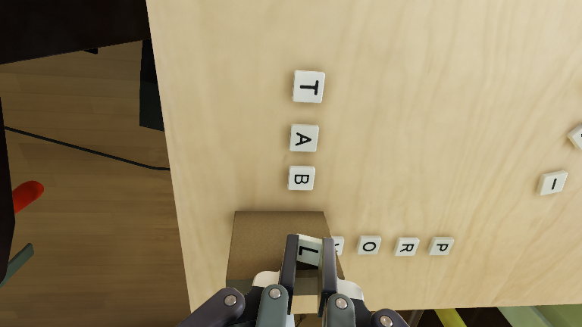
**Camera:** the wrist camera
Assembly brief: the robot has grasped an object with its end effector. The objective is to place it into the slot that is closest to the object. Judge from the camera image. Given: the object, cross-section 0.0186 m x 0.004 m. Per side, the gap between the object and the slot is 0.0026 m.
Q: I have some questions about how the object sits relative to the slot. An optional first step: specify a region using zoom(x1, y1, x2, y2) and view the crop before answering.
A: zoom(260, 220, 360, 320)
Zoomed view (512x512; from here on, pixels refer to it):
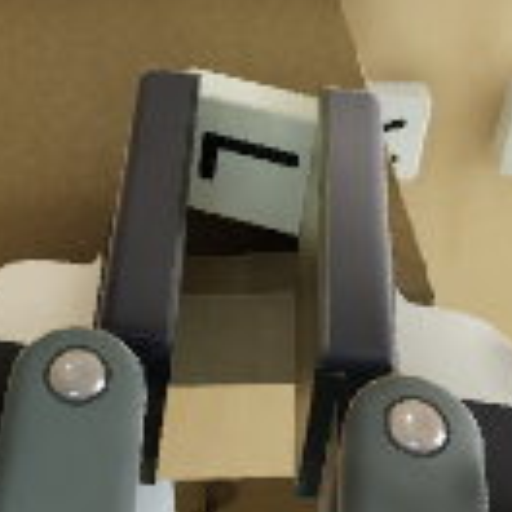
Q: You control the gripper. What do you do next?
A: Roll the object 20 degrees counterclockwise, as seen from its back end. Then slide it straight in.
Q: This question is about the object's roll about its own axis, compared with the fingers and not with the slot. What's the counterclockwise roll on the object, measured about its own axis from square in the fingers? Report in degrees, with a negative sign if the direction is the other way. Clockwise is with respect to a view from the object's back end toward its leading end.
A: -9
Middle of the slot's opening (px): (226, 223)
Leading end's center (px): (242, 210)
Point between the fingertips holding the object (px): (250, 142)
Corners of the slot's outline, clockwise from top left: (125, 196), (315, 193), (329, 252), (131, 256)
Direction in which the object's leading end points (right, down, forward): [-0.07, 0.87, 0.48]
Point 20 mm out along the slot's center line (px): (243, 98)
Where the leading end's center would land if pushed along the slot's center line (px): (240, 226)
